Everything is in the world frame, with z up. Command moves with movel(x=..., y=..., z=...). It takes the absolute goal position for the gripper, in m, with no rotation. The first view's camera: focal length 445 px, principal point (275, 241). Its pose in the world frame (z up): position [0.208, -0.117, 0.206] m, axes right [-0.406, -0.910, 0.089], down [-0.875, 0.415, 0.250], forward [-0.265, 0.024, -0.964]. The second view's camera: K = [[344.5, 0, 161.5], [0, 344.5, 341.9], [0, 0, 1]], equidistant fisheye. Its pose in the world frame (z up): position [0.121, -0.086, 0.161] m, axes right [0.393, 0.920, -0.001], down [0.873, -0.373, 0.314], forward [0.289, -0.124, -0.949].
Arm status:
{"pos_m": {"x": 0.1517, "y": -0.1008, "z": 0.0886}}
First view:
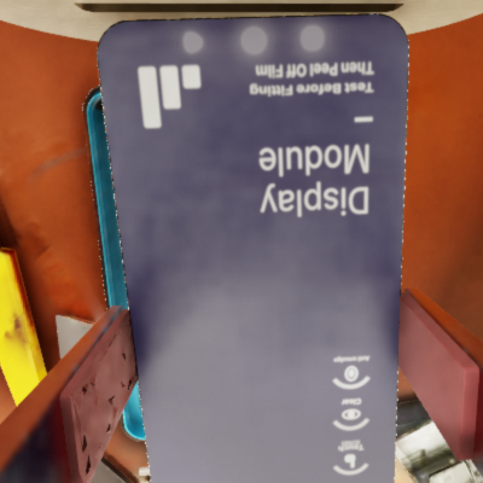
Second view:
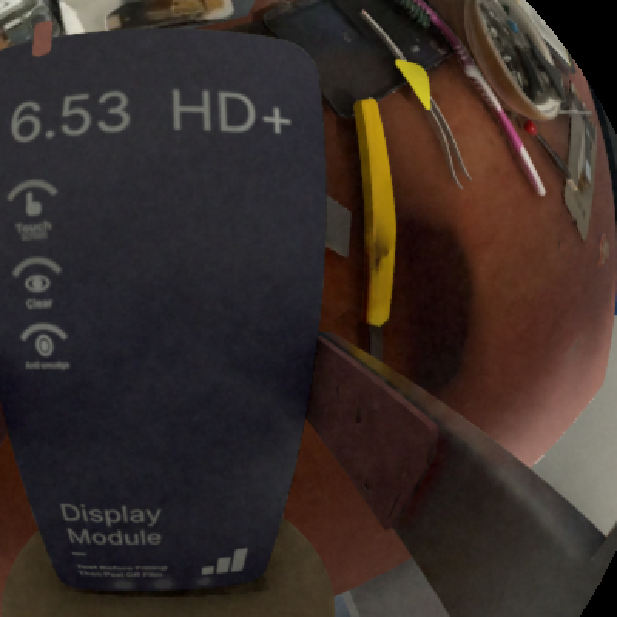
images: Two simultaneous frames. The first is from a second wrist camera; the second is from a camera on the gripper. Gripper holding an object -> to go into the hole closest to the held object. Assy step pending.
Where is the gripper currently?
{"x": 0.1517, "y": -0.1008, "z": 0.0886}
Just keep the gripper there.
movel(x=0.1517, y=-0.1008, z=0.0886)
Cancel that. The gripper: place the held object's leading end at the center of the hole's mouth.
movel(x=0.1547, y=-0.0994, z=0.0895)
